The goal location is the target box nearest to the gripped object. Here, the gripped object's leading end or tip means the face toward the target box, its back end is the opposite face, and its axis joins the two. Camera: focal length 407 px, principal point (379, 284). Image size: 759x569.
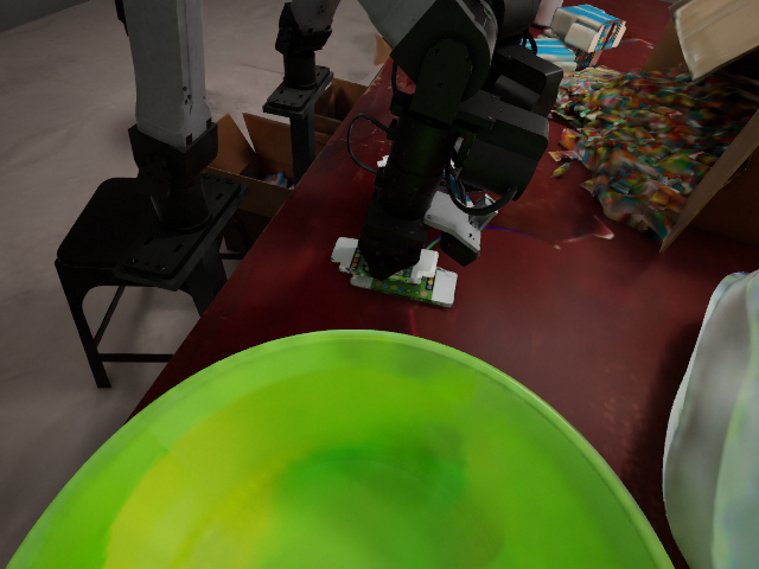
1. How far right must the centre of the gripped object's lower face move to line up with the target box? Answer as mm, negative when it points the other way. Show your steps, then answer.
Leading end at (383, 260), target box at (404, 276)
Gap along the axis ≈ 18.9 mm
Pushed straight on, it lands at (382, 271)
Its miss has a component of 23.1 px left
Scale that way ≈ 0.77 px/mm
Offset = 23.1 / 0.77 = 30.0 mm
Answer: 30.0
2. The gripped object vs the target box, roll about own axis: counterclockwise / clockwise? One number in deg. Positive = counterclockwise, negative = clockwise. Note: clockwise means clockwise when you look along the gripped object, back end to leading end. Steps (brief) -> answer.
Across its leading end, its midline runs from (333, 252) to (436, 269)
Matched to the target box, that would run from (333, 252) to (436, 269)
So it's rolled about 0°
Answer: 0
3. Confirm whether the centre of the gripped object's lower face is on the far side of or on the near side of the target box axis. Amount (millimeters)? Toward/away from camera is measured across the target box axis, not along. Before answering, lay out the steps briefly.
Leading end at (383, 260), target box at (404, 276)
Gap along the axis ≈ 18.9 mm
Pushed straight on, it lands at (382, 271)
Its miss has a component of 0.8 px to the far side
Scale that way ≈ 0.57 px/mm
Offset = 0.8 / 0.57 = 1.4 mm
Answer: Far side, 1.4 mm
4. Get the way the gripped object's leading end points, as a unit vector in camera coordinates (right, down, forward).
[-0.02, 0.65, 0.76]
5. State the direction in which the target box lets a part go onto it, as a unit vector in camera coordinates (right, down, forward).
[-0.10, 0.65, 0.76]
